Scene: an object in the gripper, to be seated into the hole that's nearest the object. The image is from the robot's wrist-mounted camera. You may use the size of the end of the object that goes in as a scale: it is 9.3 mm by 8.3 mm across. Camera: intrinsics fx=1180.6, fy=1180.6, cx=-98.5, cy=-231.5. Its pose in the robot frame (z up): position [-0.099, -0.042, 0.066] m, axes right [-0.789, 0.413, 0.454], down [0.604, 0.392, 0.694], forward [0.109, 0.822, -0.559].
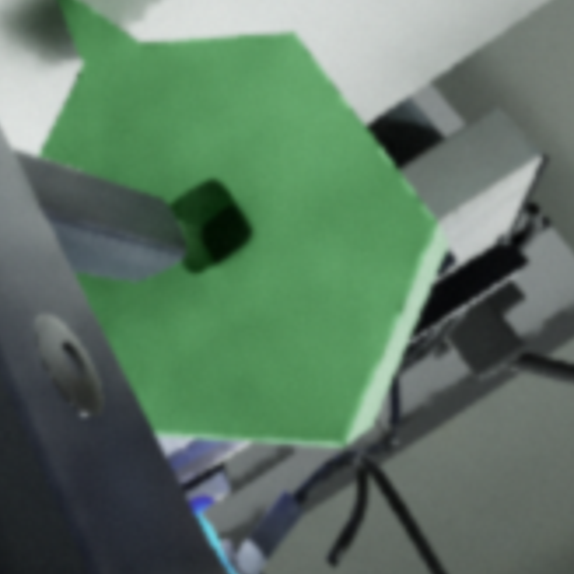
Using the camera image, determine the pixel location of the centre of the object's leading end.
(153, 241)
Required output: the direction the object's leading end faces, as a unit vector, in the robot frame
[-0.09, 0.99, 0.09]
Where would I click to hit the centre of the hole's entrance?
(204, 225)
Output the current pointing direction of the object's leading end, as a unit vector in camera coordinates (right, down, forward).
[0.52, 0.40, 0.75]
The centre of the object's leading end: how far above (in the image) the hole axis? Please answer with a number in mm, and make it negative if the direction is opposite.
-2.2
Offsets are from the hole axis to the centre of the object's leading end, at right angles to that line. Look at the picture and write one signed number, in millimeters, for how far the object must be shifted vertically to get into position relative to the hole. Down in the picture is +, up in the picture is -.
-2.2 mm
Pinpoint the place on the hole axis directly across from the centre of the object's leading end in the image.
(192, 221)
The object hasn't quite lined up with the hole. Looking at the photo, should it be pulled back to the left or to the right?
It should be pulled back to the right.
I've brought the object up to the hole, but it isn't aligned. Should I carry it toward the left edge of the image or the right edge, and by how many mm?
The right edge, 5.1 mm
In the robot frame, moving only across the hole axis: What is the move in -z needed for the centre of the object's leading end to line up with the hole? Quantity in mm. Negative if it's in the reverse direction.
-0.7
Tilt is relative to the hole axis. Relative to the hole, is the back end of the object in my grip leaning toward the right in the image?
No
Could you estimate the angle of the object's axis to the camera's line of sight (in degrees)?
21.0°
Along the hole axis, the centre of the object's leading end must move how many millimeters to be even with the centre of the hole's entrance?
Can't tell exactly from nearly end-on: roughly 0 to 11 mm. A side view would help.
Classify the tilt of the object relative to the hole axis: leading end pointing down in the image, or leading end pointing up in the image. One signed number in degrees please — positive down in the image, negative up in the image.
2.1
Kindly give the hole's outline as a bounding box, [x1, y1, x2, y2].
[159, 179, 252, 273]
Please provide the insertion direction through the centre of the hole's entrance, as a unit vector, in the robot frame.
[0.00, 1.00, 0.00]
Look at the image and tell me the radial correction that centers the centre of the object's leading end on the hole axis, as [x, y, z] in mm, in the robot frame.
[-5.5, 0.0, 0.7]
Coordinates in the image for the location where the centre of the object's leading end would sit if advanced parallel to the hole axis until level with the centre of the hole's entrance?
(166, 244)
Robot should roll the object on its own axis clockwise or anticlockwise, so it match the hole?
anticlockwise
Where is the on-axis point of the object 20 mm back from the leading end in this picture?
(89, 223)
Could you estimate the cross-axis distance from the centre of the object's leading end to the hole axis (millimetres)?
5.6 mm
